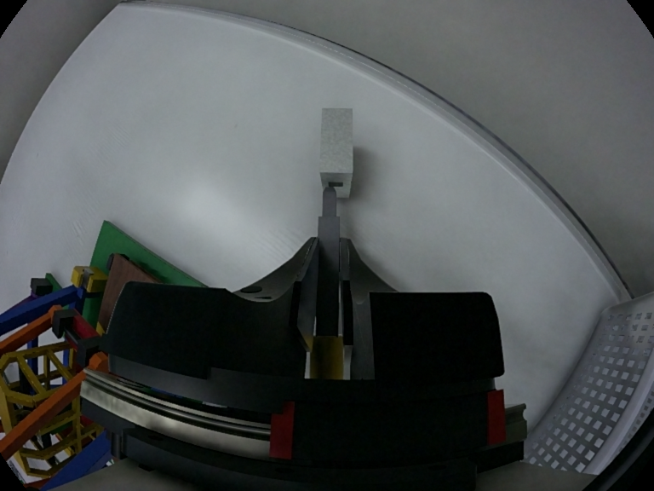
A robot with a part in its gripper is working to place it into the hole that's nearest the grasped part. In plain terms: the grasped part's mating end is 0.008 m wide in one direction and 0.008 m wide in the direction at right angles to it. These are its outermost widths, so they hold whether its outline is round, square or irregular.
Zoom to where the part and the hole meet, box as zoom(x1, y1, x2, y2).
zoom(270, 170, 370, 270)
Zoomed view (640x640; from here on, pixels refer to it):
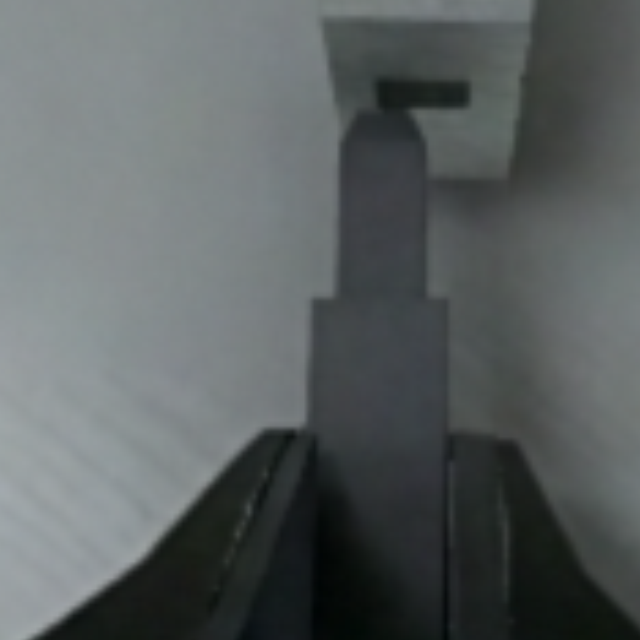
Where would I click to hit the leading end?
[385, 120]
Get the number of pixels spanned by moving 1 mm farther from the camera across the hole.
3.3
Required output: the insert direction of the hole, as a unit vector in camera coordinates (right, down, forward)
[0.03, -1.00, 0.09]
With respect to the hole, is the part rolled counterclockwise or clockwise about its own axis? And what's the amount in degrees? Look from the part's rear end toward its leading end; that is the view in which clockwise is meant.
Hard to tell from this view: somewhere between 21.0° clockwise and 10.0° counterclockwise. A closer look or another angle would help.
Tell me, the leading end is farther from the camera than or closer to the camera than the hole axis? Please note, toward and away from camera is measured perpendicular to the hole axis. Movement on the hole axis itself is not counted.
Farther
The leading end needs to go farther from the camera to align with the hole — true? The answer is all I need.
No
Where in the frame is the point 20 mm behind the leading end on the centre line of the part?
[382, 318]
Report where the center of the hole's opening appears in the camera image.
[422, 94]
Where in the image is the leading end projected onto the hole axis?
[421, 112]
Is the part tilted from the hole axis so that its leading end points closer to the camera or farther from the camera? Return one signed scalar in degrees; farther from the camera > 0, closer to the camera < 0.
8.8
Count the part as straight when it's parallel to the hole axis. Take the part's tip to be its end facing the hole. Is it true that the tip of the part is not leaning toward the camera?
Yes
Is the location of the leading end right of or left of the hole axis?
Left
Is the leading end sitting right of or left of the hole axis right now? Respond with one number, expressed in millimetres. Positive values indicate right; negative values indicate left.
-3.4
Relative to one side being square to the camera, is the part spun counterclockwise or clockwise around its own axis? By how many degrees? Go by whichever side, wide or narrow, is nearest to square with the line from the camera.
Can't tell exactly from this view: somewhere between 2.0° clockwise and 29.0° counterclockwise. A closer look or another angle would help.
